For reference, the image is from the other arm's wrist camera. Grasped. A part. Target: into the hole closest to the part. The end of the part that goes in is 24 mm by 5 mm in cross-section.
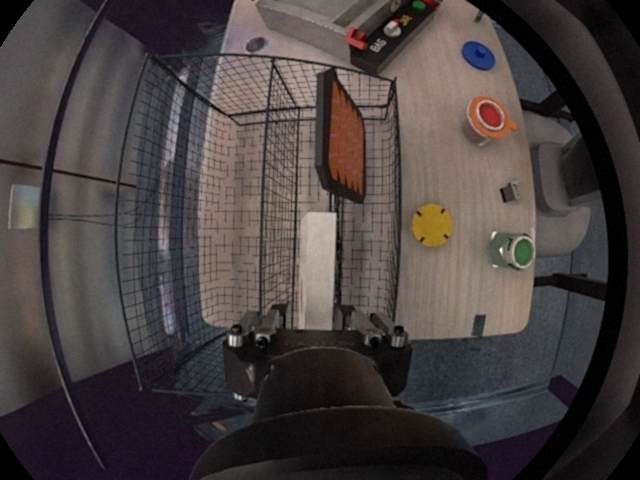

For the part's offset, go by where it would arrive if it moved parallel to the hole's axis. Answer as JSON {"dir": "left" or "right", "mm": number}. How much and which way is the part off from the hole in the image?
{"dir": "right", "mm": 14.9}

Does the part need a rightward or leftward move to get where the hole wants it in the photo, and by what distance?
Leftward, 14.9 mm
